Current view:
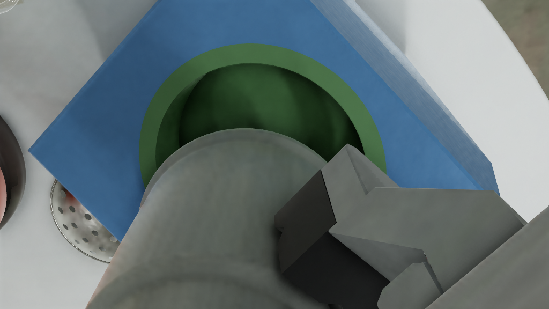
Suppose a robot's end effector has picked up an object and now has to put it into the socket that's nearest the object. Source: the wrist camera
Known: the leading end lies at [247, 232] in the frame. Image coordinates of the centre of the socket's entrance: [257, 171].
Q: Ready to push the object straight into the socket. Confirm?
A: No. Tilt the object's tail end 10 deg to the left and 3 deg toward the bottom of the picture, pivoting on its leading end. Shift the object 11.3 mm toward the top of the picture. Then push it straight in.

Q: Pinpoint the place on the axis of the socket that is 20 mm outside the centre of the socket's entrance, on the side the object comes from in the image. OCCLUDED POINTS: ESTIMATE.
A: [229, 210]

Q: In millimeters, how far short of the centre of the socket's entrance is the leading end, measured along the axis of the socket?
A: 6.7 mm

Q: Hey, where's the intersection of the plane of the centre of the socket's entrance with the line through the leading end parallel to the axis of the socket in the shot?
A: [255, 218]

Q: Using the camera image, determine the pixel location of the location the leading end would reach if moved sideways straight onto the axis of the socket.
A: [248, 183]

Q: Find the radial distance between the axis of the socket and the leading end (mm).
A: 11.3 mm

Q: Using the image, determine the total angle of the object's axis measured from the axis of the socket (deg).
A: 11 deg
